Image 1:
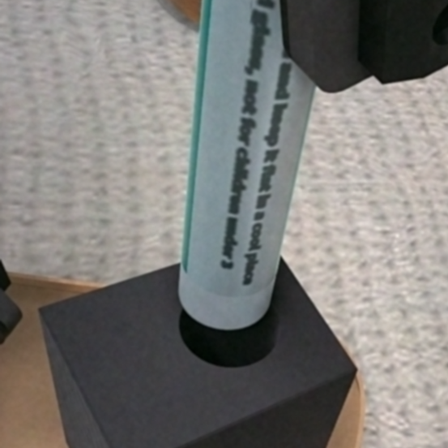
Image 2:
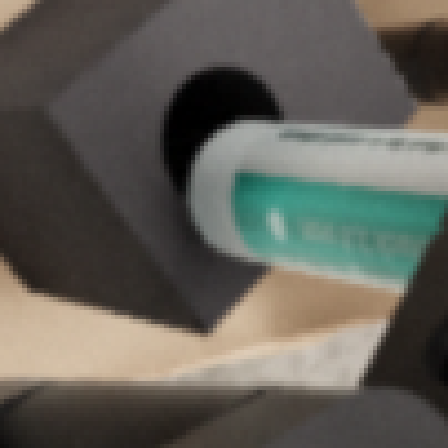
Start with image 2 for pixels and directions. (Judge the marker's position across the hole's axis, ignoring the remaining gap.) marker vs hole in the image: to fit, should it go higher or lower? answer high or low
high

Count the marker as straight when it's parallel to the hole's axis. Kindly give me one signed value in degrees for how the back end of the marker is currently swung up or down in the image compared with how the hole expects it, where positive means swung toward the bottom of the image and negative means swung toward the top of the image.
+3°

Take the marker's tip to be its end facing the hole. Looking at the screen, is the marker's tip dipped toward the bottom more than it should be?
No

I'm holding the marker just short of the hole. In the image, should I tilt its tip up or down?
Down

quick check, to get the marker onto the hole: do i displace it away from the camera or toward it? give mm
toward the camera, 2.4 mm
